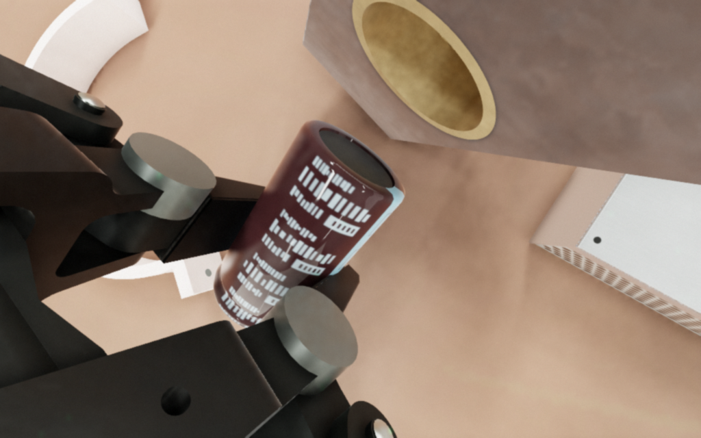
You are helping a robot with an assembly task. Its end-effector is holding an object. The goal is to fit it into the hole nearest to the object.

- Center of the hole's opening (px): (418, 75)
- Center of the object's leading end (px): (359, 156)
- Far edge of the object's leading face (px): (366, 144)
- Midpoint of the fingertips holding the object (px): (297, 253)
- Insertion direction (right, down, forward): [0.67, -0.73, -0.10]
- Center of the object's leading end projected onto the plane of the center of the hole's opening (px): (424, 84)
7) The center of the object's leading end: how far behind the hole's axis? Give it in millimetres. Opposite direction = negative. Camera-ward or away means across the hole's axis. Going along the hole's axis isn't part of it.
+1.1
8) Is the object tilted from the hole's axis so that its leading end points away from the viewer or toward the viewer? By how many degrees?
Toward, 20.0°
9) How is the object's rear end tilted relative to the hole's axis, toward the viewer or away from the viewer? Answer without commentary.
Away
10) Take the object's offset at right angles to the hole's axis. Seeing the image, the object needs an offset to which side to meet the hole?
The left
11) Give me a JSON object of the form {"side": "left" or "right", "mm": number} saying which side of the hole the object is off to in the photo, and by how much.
{"side": "right", "mm": 2.4}
